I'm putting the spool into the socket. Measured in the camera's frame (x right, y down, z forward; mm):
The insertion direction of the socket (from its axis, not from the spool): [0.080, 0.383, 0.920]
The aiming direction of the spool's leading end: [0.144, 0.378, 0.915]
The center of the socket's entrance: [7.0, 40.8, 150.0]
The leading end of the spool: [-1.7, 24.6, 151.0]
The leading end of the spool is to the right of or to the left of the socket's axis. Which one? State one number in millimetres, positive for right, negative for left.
-8.3

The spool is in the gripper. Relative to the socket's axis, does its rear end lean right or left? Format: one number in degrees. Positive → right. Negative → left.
-4

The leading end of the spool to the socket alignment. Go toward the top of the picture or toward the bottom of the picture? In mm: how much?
Down, 15.4 mm
